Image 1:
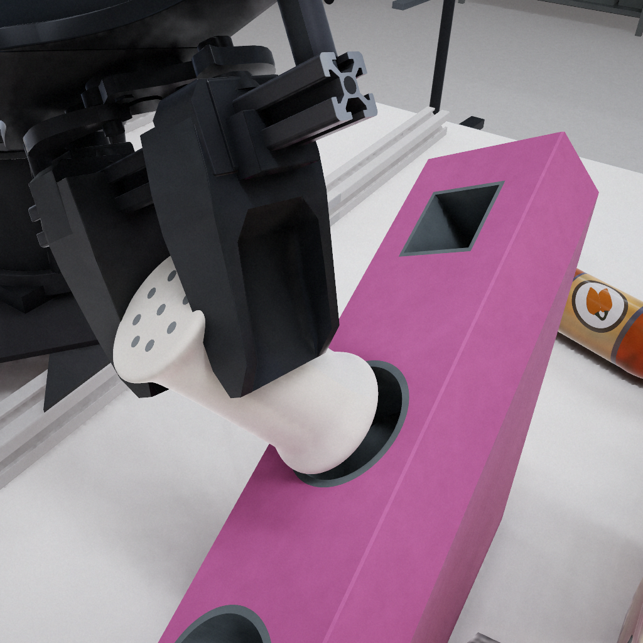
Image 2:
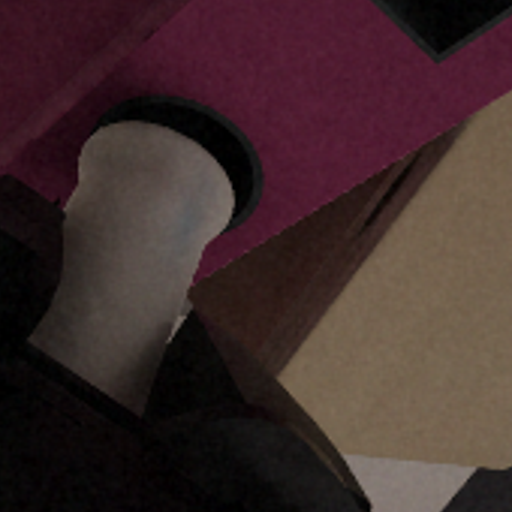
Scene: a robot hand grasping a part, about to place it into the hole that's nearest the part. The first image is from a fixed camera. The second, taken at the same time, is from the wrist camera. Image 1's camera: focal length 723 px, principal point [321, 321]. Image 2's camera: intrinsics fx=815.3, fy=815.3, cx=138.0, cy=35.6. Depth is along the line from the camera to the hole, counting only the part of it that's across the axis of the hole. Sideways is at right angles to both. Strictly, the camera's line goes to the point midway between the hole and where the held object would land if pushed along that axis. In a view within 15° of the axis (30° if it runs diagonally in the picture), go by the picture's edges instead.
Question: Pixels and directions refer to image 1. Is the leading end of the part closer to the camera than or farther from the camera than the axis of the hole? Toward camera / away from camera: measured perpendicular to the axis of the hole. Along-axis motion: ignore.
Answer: Farther
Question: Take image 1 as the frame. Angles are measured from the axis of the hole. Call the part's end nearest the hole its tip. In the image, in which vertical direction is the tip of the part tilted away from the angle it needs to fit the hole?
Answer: Up
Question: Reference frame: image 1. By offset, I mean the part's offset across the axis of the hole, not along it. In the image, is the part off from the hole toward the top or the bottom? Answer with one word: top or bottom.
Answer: bottom
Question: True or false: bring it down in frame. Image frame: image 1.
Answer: False
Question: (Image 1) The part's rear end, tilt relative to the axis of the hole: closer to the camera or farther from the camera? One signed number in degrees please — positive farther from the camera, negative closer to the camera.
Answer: -4
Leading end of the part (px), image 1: [328, 413]
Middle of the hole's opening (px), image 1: [346, 420]
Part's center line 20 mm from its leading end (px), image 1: [267, 376]
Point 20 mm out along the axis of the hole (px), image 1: [293, 372]
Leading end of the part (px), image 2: [156, 180]
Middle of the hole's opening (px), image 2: [173, 170]
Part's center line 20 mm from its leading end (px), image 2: [116, 266]
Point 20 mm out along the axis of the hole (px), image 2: [145, 245]
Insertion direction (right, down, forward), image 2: [0.27, -0.49, 0.83]
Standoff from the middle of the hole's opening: 4.2 mm
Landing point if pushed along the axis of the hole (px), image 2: [162, 166]
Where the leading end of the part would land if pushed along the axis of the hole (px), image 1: [339, 423]
